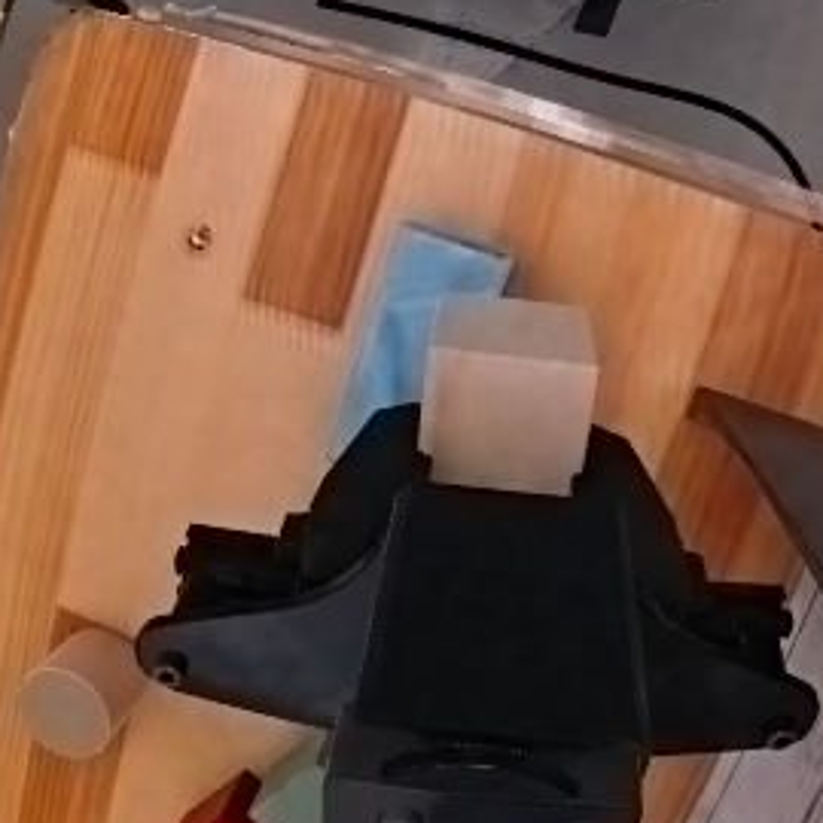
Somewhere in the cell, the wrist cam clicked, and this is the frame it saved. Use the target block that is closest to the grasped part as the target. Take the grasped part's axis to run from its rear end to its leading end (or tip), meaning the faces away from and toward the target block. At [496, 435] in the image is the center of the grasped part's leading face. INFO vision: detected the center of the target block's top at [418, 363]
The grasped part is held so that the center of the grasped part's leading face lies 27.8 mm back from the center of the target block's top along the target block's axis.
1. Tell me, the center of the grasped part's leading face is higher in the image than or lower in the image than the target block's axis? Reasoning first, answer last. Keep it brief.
Leading end at [496, 435], target block at [418, 363]
Gap along the axis ≈ 27.8 mm
Pushed straight on, it lands at [501, 408]
Its miss has a component of 44.3 px toward the bottom of the picture
Scale that way ≈ 4.25 px/mm
Offset = 44.3 / 4.25 = 10.4 mm
Answer: lower

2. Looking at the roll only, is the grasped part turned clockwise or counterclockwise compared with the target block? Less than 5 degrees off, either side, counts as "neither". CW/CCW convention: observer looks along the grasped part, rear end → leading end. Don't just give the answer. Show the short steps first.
Across its leading end, its midline runs from [426, 427] to [567, 443]
Matched to the target block, that would run from [428, 415] to [564, 455]
So it's rolled about 11° counterclockwise
Answer: counterclockwise

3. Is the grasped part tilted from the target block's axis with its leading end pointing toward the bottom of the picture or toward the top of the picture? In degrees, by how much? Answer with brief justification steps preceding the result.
Leading end at [496, 435]
20 mm back along its center line: [493, 486]
If it were straight, that would be at [492, 460]
The difference has a component of 27.3 px toward the bottom of the picture
At about 5.18 px/mm, that's 27.3 / 5.18 = 5.3 mm
Its rear end leans asin(5.3 / 20) = 15° that way, so its leading end points toward the top of the picture
Answer: up, 15 degrees
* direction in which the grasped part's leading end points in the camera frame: [0.11, -0.33, 0.94]
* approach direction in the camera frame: [0.12, -0.07, 0.99]
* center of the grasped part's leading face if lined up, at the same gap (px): [402, 383]
